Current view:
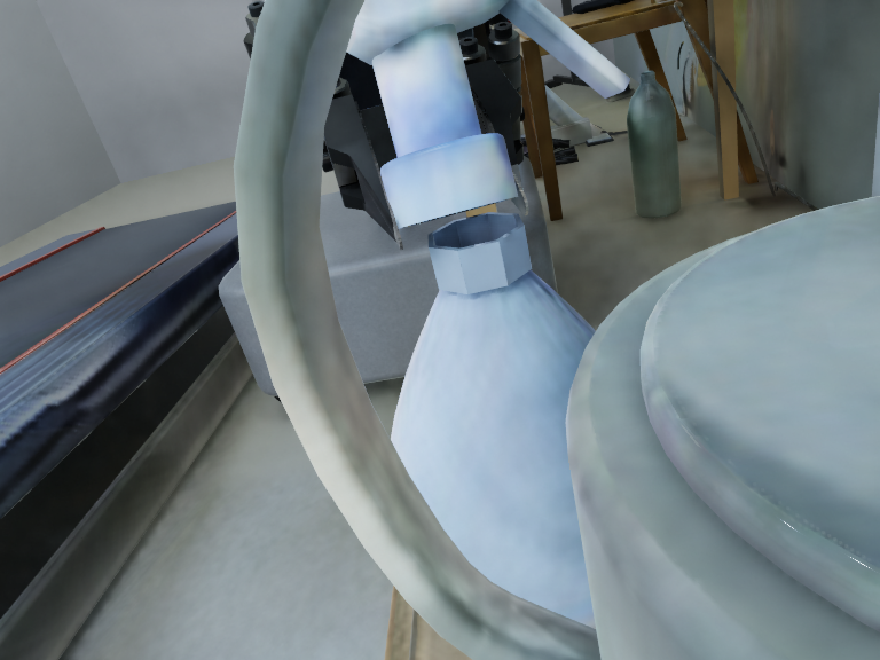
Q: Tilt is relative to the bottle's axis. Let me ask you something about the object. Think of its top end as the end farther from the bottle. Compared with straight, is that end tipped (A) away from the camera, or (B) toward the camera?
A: A

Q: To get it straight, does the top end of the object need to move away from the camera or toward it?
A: Toward

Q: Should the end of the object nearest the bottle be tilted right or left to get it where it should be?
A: left

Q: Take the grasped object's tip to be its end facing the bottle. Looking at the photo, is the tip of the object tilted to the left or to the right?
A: To the right.

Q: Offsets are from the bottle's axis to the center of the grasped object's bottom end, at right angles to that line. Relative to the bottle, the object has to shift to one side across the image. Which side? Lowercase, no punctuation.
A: right

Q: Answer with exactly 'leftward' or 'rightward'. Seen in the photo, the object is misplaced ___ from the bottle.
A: leftward

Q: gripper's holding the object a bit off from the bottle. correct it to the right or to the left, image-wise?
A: to the right

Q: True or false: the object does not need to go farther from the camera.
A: False

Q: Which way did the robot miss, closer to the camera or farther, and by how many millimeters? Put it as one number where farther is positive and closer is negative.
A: -2.7 mm

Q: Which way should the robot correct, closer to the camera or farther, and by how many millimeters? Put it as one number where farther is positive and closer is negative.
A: +2.7 mm
